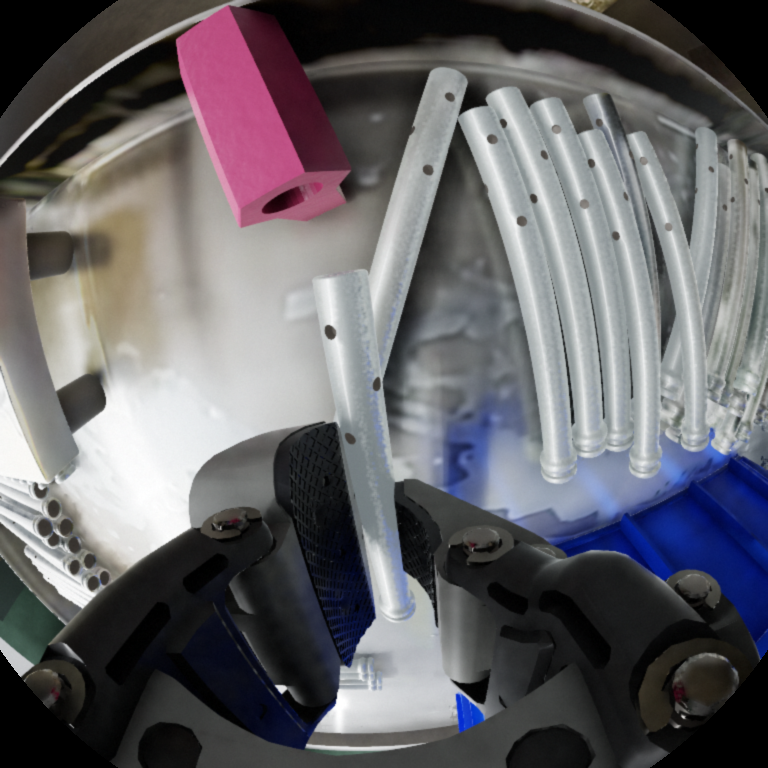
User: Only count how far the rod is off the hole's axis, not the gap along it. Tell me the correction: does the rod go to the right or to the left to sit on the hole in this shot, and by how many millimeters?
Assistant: To the left, 3 millimeters
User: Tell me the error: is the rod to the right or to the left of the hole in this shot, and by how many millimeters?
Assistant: To the right, 3 millimeters
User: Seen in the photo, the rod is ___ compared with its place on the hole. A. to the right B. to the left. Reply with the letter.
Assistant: A
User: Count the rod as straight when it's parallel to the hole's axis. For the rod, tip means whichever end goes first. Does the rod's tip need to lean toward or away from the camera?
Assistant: It needs to lean away from the camera.
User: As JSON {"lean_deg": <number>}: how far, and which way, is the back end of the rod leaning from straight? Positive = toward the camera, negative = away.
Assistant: {"lean_deg": -3}
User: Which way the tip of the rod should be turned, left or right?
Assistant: It should be turned to the left.
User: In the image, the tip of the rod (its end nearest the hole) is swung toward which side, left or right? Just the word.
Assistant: right
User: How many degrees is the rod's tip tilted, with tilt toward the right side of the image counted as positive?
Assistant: 15°
